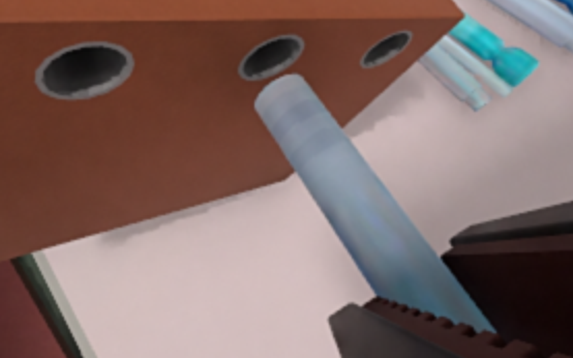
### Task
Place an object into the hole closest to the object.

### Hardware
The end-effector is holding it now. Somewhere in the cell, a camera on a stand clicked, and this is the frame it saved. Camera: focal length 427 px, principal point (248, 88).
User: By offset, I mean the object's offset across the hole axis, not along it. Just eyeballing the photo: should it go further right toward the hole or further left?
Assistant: It should go further right.

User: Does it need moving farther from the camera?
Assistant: No.

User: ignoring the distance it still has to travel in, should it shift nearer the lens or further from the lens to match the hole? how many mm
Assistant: nearer the lens, 2 mm

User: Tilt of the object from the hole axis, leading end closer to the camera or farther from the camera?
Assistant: Farther

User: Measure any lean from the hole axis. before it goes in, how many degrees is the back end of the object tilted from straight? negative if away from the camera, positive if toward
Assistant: +4°

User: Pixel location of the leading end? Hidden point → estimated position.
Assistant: (279, 93)

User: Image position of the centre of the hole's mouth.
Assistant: (271, 58)

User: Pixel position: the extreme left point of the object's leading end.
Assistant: (255, 109)

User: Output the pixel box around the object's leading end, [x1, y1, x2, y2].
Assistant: [254, 73, 303, 112]

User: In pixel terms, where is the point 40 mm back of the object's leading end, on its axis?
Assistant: (426, 303)

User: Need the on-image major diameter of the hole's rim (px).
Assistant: 63 px

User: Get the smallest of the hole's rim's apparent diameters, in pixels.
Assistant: 29 px

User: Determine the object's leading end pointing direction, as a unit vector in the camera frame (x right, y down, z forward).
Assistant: [-0.48, -0.72, 0.50]

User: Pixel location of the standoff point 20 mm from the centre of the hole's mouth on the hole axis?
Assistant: (321, 151)

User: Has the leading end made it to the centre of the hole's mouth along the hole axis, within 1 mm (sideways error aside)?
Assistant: No

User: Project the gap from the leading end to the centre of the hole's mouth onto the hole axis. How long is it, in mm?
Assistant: 6 mm

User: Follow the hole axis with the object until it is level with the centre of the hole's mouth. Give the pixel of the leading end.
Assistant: (264, 66)
